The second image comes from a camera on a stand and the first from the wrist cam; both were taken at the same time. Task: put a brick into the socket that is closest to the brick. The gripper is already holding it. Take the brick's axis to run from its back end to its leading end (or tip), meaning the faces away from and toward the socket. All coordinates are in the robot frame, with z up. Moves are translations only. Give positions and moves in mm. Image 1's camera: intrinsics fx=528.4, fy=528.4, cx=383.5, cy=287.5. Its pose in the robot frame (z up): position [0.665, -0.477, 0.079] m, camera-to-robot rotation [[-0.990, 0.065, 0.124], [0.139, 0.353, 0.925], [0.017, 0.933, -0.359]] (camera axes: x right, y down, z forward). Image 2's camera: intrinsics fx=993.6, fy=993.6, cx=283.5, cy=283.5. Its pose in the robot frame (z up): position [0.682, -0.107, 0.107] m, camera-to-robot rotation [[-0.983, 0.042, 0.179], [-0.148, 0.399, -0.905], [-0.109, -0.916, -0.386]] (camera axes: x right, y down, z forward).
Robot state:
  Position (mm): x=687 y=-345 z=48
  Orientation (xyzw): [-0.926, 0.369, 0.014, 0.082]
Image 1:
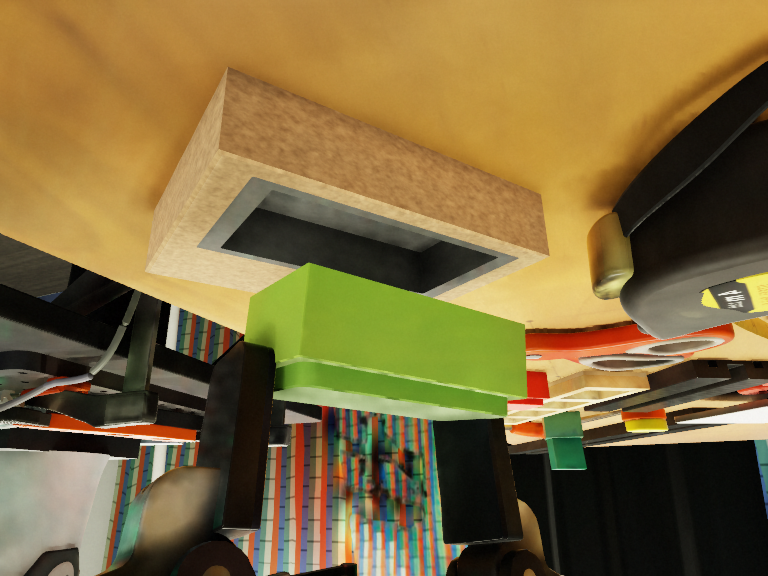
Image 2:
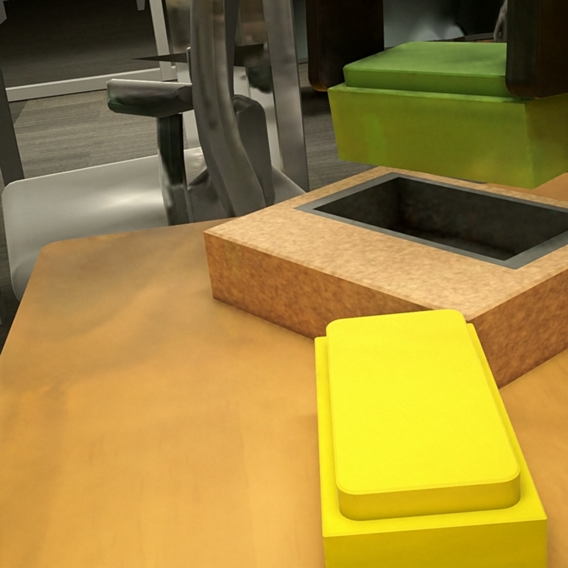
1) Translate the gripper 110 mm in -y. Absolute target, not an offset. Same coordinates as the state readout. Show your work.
Now at x=687 y=-345 z=48
Move by x=0 y=-110 z=0
x: 687 + 0 = 687
y: -345 - 110 = -455
z: 48 + 0 = 48
Answer: x=687 y=-455 z=48
